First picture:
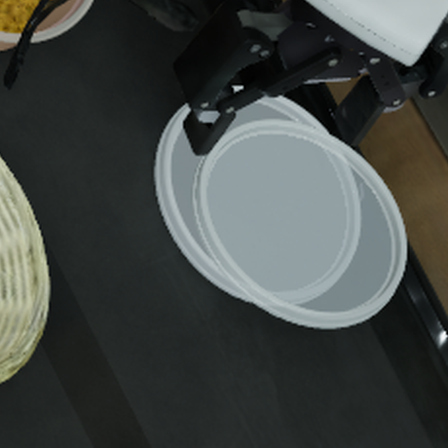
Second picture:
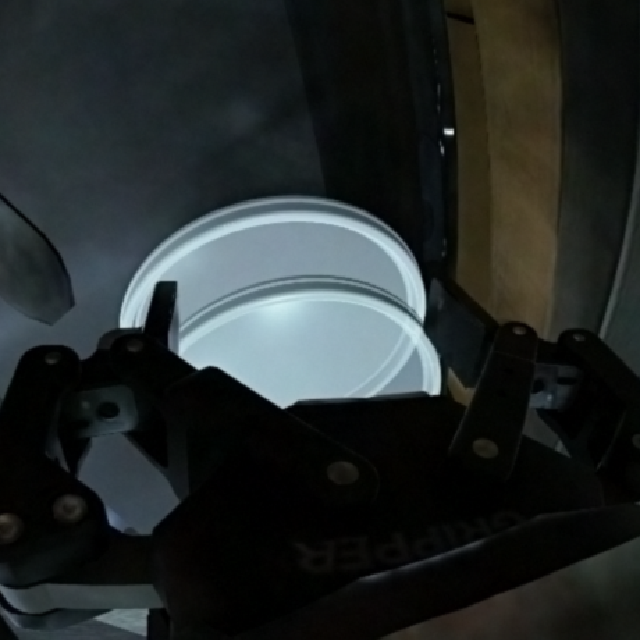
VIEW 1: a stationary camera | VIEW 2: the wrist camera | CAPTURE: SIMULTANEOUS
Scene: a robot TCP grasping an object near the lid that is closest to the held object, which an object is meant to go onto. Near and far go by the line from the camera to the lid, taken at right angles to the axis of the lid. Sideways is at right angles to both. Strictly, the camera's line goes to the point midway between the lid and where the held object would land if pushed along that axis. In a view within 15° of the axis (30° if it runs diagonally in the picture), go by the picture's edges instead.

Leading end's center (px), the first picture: [297, 225]
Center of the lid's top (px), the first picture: [264, 190]
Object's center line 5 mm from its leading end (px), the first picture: [302, 220]
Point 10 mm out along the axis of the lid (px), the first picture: [274, 183]
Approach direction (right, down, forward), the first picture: [-0.52, 0.39, 0.76]
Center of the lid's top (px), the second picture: [279, 348]
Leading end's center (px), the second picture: [294, 408]
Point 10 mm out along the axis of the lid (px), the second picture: [283, 368]
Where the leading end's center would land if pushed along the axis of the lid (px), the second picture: [290, 387]
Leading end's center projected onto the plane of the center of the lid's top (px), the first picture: [286, 233]
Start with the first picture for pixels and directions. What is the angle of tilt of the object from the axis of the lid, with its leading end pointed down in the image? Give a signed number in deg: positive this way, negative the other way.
9
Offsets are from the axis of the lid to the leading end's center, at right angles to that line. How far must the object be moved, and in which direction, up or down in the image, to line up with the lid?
24.1 mm up
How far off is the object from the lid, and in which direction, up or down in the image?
24.1 mm down
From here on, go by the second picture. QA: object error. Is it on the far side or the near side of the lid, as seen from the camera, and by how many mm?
Far side, 24.5 mm
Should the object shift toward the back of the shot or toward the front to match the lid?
Toward the front
